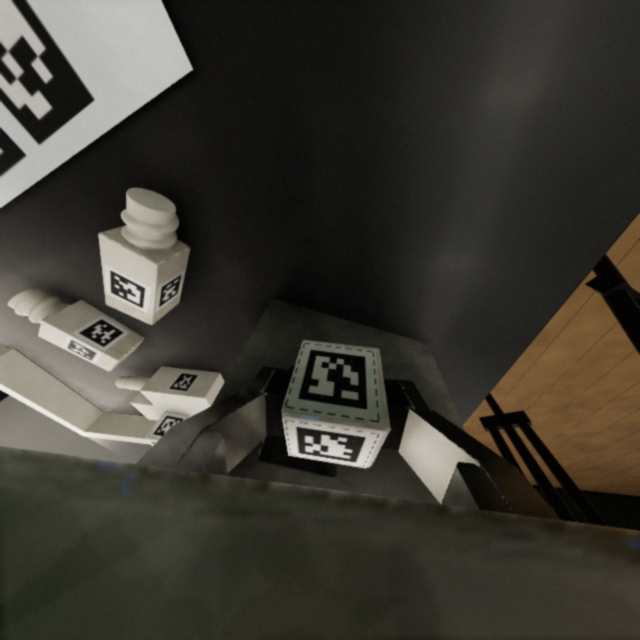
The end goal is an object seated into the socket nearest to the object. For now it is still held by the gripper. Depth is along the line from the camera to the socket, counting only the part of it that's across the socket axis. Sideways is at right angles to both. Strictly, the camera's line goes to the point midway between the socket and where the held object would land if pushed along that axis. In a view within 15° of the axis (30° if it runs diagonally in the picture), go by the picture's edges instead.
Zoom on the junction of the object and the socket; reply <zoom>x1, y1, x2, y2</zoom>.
<zoom>160, 300, 370, 510</zoom>
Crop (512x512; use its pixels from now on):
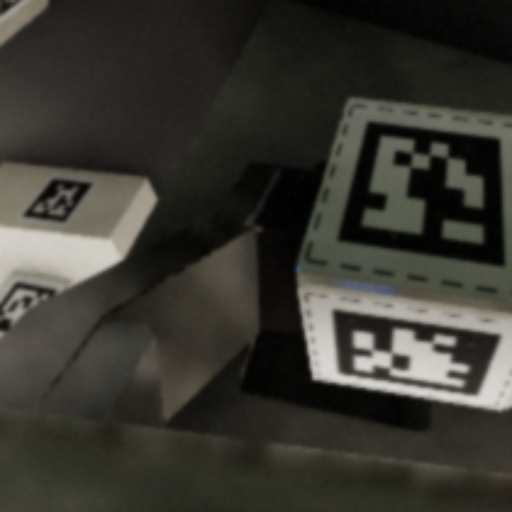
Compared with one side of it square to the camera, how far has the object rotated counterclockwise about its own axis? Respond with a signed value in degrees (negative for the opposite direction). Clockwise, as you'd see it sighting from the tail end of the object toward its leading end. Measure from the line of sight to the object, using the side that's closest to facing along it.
3
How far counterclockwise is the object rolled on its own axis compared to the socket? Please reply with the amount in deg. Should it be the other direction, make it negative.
-1
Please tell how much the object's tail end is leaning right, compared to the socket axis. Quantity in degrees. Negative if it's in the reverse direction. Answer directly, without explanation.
-13
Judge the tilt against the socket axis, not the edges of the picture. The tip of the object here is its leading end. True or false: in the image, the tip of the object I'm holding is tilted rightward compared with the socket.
True
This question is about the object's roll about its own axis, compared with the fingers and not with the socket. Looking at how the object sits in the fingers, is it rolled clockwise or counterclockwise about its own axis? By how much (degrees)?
2° clockwise
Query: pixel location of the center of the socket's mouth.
(352, 308)
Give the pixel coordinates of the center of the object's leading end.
(419, 293)
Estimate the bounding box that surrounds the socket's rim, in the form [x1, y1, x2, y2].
[235, 210, 437, 434]
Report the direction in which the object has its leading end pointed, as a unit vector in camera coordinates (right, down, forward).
[-0.03, 0.79, 0.61]
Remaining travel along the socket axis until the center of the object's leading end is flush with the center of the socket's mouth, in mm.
11.6 mm
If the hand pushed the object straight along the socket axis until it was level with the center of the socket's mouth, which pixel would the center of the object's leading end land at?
(400, 320)
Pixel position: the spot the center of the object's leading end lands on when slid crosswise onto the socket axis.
(367, 279)
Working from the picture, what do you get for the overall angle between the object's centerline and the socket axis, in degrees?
14
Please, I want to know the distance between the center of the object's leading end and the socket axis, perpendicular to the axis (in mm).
9.2
